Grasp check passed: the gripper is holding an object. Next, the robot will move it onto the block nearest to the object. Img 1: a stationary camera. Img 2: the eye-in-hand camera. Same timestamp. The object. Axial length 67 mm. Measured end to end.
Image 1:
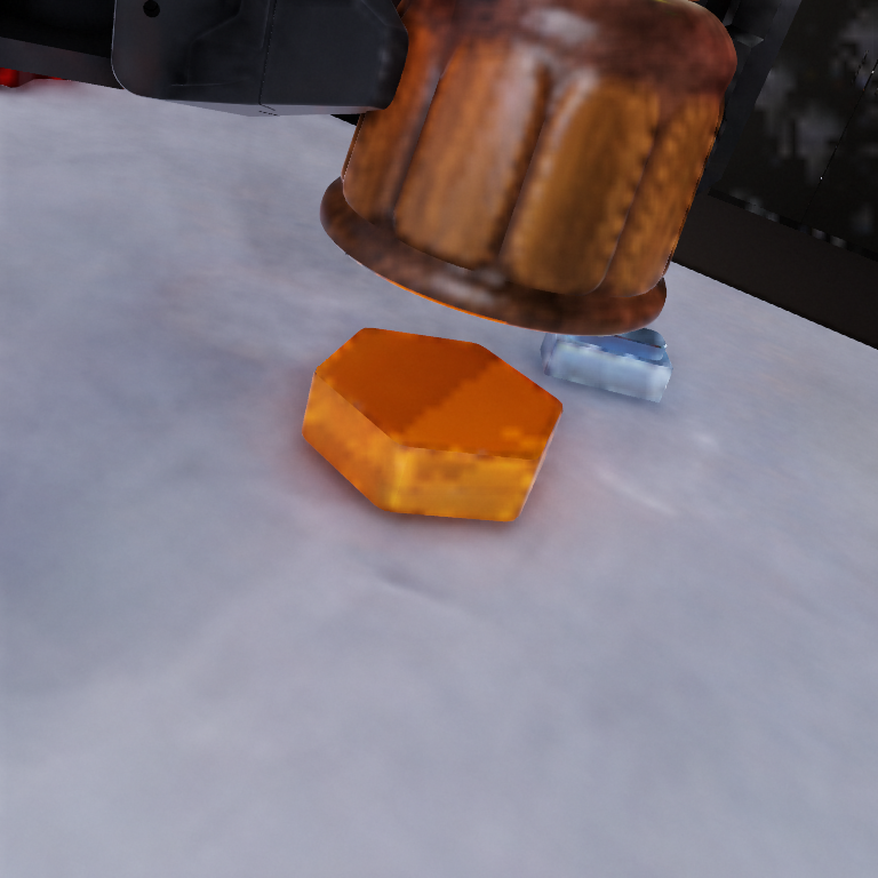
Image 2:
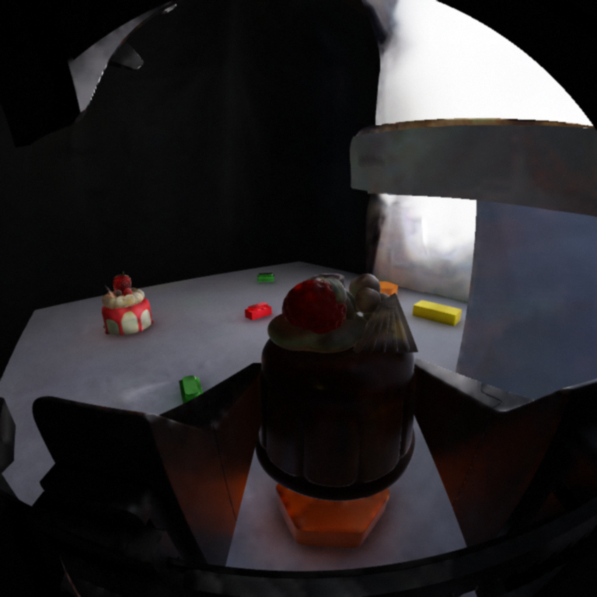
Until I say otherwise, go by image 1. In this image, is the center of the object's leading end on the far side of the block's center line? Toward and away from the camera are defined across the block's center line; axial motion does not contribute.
No
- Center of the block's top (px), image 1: (444, 386)
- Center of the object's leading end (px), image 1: (492, 256)
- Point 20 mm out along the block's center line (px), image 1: (471, 295)
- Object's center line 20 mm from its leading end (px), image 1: (527, 146)
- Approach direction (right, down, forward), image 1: [-0.25, 0.83, 0.50]
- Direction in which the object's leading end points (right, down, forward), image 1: [-0.26, 0.82, 0.50]
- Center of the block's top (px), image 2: (333, 490)
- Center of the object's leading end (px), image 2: (336, 440)
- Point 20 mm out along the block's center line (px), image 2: (335, 461)
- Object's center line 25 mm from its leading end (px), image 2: (339, 390)
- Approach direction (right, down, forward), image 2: [0.01, 0.96, 0.29]
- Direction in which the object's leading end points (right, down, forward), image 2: [0.02, 0.96, 0.28]
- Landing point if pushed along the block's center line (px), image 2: (332, 484)
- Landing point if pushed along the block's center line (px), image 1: (450, 396)

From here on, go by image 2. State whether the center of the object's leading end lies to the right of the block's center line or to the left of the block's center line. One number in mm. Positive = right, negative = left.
0
